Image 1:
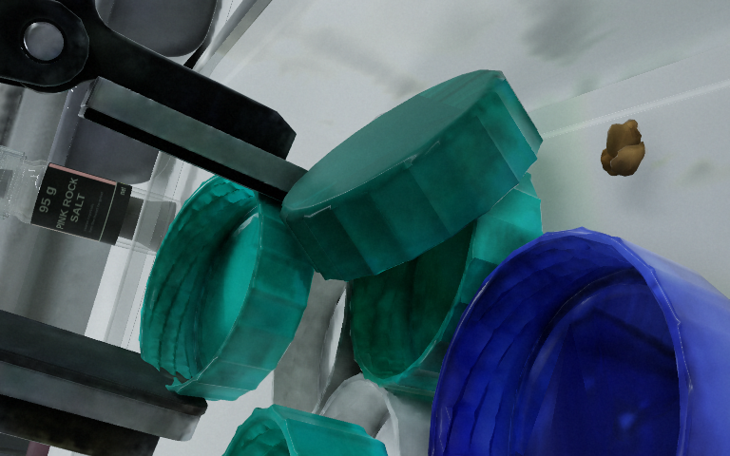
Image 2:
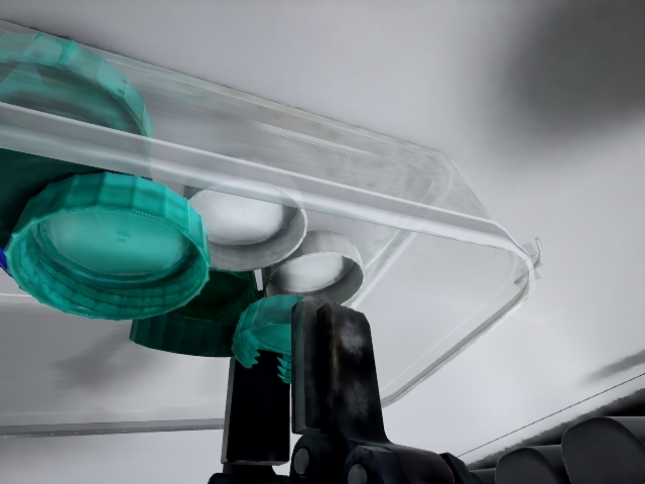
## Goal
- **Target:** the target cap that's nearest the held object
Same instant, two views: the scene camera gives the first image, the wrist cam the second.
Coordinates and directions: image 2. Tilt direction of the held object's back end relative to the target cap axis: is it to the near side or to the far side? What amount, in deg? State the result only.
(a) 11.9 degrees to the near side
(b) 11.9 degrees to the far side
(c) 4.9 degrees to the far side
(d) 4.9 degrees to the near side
d

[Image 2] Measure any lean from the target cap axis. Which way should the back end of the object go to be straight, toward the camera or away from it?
Away from the camera, by 4.9°.

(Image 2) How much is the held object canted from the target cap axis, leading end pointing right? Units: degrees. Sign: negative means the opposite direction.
+15.5

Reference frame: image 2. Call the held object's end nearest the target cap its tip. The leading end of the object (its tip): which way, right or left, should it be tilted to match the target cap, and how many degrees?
Left, 15.5°

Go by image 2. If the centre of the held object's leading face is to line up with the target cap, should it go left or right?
right

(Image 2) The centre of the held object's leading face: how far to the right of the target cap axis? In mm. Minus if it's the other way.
-9.8
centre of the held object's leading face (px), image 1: (251, 294)
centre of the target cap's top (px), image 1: (305, 335)
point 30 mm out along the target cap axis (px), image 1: (157, 300)
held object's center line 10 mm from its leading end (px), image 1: (204, 279)
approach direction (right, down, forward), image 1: [0.90, 0.27, 0.35]
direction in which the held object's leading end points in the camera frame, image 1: [0.74, 0.33, 0.58]
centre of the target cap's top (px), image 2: (315, 286)
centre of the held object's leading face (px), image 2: (296, 326)
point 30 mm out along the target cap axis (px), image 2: (332, 359)
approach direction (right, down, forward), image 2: [-0.20, -0.74, 0.65]
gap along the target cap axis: 14.9 mm
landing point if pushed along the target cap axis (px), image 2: (290, 292)
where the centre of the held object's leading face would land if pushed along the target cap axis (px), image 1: (325, 313)

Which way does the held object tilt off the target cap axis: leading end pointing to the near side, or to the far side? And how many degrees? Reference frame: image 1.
far side, 15.9 degrees

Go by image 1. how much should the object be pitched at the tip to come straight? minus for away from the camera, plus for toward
+15.9°
